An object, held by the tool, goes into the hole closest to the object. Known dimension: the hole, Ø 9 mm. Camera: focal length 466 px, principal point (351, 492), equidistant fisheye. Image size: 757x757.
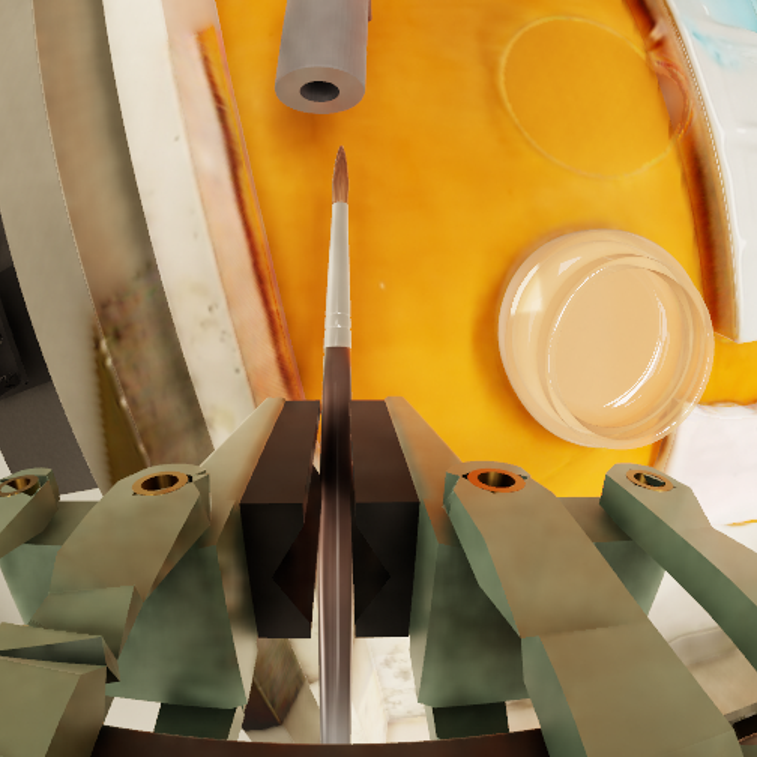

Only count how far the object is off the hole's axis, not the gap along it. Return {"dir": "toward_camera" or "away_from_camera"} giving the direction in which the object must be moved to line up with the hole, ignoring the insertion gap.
{"dir": "toward_camera"}

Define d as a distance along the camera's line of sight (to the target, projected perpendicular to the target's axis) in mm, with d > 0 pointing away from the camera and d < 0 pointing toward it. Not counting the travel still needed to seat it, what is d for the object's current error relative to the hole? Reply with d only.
16

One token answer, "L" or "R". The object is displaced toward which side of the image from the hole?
R

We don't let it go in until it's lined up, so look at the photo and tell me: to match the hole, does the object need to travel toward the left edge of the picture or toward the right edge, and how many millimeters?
Toward the left edge, 6 mm

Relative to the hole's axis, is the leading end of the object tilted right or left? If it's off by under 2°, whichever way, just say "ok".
ok

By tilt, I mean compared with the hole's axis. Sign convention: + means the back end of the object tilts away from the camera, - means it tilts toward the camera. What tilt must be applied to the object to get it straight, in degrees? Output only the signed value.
+5.4

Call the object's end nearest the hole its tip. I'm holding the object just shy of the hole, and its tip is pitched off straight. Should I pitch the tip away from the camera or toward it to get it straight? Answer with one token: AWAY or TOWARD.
TOWARD

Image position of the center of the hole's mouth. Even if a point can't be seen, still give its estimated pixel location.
(319, 91)

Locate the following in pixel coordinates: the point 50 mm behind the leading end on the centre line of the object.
(337, 327)

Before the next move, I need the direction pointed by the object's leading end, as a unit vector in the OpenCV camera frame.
[0.01, -0.99, -0.13]

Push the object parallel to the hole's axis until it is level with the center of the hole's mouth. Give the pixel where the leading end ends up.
(342, 126)
